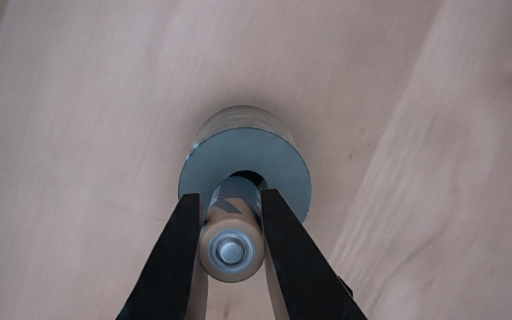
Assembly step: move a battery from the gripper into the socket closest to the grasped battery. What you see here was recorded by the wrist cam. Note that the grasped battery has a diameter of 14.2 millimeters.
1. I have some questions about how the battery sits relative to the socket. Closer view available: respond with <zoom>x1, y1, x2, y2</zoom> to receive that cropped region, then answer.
<zoom>130, 130, 310, 310</zoom>
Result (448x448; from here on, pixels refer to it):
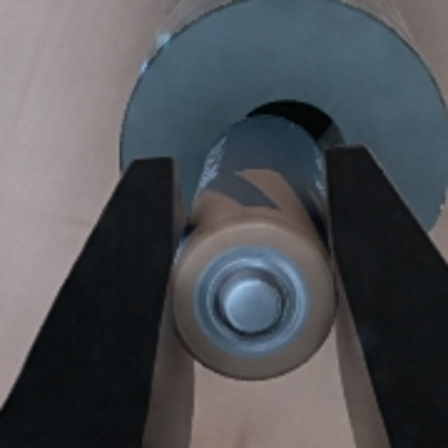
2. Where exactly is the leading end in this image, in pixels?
[264, 172]
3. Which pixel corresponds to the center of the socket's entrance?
[286, 158]
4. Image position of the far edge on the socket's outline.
[288, 216]
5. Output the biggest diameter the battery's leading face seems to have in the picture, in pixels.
119 px
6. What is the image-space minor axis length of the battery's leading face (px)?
116 px
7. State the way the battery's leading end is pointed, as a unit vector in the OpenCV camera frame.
[-0.01, -0.14, 0.99]
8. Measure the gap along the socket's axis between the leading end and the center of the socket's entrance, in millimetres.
6 mm
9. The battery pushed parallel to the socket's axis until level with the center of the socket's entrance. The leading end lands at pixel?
[264, 157]
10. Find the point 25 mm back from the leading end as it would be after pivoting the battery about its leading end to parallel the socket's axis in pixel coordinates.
[264, 247]
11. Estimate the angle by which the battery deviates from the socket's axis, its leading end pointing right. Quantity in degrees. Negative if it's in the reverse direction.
1
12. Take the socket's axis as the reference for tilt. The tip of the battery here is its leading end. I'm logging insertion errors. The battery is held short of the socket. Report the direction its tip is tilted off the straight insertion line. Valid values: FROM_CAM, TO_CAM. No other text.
FROM_CAM
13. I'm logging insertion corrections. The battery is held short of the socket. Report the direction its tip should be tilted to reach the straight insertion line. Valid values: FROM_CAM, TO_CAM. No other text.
TO_CAM
